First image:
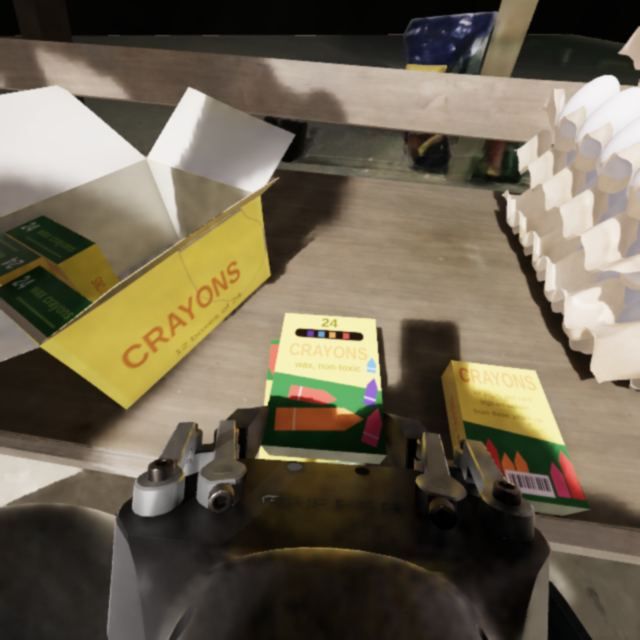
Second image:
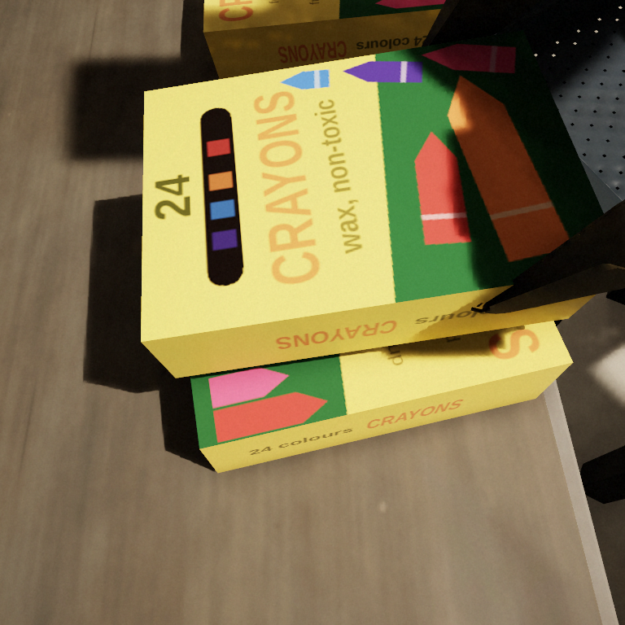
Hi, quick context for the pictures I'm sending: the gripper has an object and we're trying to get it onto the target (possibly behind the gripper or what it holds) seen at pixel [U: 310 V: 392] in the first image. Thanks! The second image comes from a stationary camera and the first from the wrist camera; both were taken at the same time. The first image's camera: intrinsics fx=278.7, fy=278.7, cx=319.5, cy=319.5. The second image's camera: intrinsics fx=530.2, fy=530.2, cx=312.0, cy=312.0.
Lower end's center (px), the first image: (327, 388)
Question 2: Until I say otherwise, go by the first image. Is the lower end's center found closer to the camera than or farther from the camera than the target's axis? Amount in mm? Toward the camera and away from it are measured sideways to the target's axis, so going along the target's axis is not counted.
0 mm
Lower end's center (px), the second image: (348, 230)
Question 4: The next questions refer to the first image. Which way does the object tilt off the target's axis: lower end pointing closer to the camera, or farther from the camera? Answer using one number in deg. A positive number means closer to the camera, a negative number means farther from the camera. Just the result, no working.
1
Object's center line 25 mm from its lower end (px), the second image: (346, 168)
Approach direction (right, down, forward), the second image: [0.06, 0.43, 0.90]
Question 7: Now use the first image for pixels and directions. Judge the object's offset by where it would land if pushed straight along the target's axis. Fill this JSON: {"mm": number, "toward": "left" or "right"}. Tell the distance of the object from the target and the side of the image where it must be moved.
{"mm": 12, "toward": "left"}
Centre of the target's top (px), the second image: (354, 287)
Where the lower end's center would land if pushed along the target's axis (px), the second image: (348, 251)
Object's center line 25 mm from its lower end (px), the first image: (329, 371)
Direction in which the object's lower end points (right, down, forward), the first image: [-0.03, 0.64, 0.77]
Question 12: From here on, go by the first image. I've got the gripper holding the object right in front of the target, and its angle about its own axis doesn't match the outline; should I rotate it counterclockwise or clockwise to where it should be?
Rotate it 5° counterclockwise.
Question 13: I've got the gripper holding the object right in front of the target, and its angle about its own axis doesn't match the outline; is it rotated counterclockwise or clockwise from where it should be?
It's rotated 5° clockwise from where it should be.
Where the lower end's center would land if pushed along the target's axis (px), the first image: (326, 394)
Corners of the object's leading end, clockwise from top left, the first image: (289, 332), (370, 338), (379, 464), (268, 456)
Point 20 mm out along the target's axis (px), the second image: (355, 248)
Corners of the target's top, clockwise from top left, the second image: (170, 223), (478, 157), (574, 364), (197, 450)
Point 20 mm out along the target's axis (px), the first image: (311, 380)
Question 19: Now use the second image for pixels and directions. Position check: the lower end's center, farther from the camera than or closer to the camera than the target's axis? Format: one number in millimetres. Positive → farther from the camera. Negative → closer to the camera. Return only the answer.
12
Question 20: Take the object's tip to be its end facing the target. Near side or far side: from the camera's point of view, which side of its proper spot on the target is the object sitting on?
Far side
